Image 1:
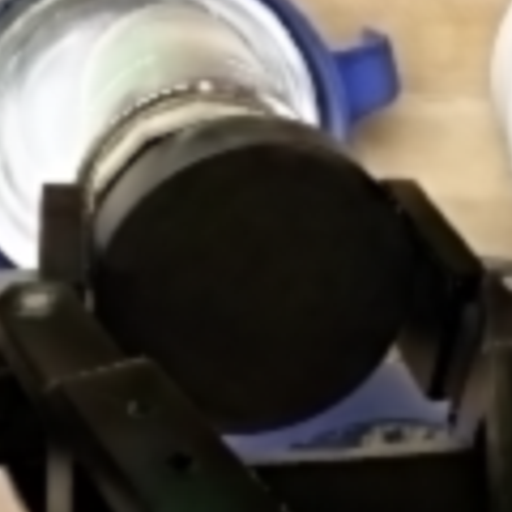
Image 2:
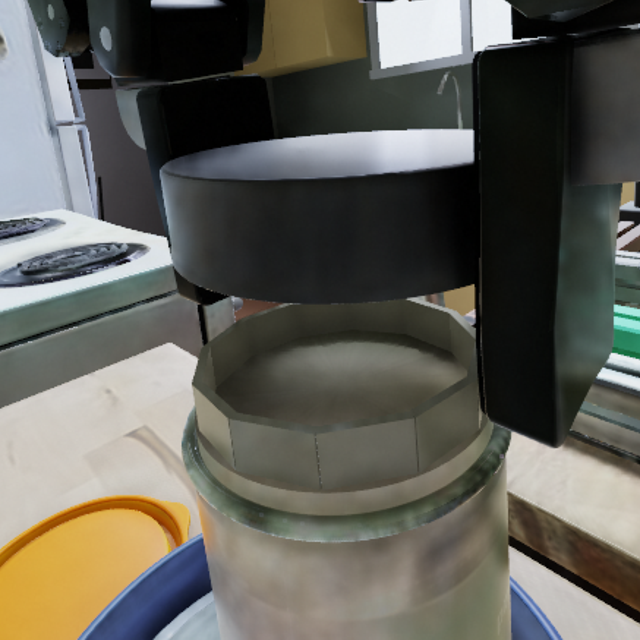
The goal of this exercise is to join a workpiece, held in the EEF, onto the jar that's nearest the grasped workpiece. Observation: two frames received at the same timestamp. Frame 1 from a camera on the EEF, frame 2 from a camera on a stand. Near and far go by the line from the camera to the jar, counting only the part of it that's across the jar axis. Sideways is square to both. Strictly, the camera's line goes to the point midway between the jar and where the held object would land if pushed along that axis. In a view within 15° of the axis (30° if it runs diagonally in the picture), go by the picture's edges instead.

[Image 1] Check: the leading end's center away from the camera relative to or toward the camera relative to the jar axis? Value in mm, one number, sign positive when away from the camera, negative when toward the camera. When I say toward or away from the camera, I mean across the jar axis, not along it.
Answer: -1

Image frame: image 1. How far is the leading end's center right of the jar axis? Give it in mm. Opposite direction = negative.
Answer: 4

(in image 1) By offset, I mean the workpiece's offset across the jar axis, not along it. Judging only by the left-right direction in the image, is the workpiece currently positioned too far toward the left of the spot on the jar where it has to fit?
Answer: No

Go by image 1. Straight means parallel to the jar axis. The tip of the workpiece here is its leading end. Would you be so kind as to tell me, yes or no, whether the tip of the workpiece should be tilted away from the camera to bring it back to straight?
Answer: Yes

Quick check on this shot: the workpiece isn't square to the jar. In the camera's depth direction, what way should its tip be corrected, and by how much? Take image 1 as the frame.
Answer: Away from the camera, 2°

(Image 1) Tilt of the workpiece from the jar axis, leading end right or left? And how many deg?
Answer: left, 2°

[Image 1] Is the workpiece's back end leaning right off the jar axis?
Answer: yes
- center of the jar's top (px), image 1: (210, 232)
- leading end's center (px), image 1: (242, 264)
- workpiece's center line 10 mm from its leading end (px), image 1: (254, 292)
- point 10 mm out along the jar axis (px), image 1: (216, 255)
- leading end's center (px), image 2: (351, 232)
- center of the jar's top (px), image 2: (337, 343)
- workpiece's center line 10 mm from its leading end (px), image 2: (346, 164)
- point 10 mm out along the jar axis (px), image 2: (331, 281)
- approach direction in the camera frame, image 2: [0.10, 0.98, 0.20]
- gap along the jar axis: 17 mm
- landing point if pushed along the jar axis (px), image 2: (361, 344)
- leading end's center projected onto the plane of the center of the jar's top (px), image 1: (229, 223)

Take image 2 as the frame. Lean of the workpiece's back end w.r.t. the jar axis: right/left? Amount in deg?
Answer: right, 1°
